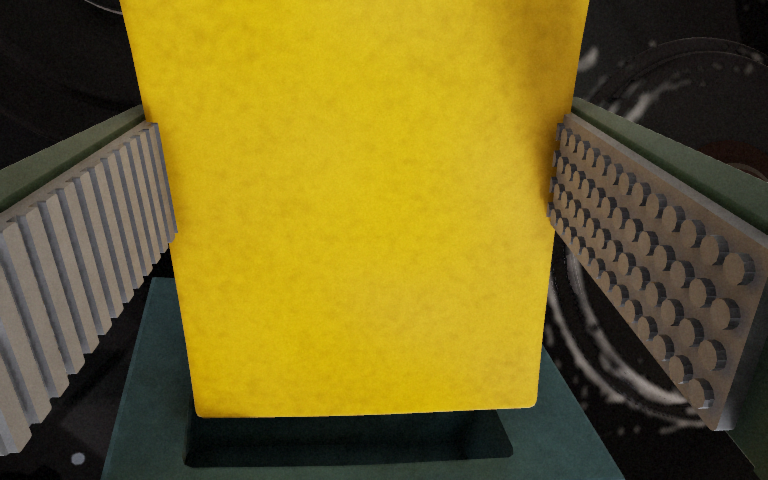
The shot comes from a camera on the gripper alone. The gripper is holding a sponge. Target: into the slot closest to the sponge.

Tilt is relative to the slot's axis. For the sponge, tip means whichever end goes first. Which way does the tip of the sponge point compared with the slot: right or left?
Right
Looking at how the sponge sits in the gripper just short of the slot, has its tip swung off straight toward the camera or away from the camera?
Its tip has swung 3° toward the camera.
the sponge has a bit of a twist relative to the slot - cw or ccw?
cw
